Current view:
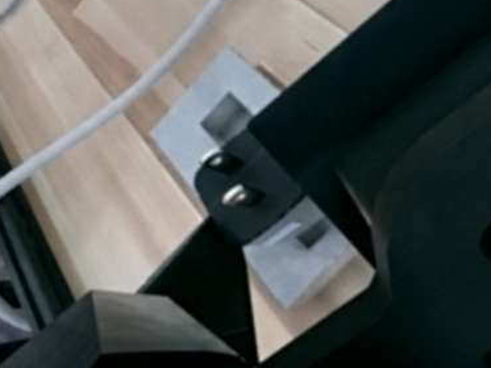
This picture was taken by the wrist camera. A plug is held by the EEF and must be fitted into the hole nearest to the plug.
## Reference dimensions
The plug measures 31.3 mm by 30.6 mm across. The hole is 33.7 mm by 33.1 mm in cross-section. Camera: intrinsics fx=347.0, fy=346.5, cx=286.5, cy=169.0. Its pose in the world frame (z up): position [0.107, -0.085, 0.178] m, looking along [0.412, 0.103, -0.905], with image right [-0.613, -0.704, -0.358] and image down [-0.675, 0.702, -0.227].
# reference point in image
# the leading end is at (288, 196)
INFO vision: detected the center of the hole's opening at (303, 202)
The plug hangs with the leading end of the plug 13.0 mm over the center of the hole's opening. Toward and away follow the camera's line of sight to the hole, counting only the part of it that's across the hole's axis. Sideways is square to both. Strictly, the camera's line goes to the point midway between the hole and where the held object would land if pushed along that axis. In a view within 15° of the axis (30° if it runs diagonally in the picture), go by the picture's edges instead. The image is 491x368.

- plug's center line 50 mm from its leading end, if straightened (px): (222, 168)
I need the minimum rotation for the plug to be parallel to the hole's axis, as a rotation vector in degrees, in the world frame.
[1, 3, 0]
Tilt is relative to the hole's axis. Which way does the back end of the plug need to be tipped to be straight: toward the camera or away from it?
The back end needs to be tipped away from the camera.
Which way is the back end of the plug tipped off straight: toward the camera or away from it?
The back end is tipped toward the camera.
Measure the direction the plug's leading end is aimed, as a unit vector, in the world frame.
[0.06, -0.01, -1.00]
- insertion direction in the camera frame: [0.36, 0.23, 0.91]
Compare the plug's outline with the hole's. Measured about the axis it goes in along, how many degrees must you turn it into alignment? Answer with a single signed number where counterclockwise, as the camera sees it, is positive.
+8 degrees
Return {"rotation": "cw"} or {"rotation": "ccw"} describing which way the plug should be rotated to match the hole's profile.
{"rotation": "ccw"}
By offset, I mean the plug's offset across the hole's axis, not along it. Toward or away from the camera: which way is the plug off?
Away from the camera
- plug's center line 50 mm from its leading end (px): (226, 177)
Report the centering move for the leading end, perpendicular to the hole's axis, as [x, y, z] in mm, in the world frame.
[-1.8, -1.4, 0.0]
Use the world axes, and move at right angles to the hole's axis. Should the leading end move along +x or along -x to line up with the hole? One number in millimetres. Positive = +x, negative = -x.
-2
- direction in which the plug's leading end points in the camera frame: [0.33, 0.18, 0.93]
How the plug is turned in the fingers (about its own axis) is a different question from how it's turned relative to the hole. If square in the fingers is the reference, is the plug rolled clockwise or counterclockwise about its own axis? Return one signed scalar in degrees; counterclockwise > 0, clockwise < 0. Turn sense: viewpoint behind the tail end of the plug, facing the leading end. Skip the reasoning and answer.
0
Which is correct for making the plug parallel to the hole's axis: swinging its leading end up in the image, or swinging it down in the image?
down
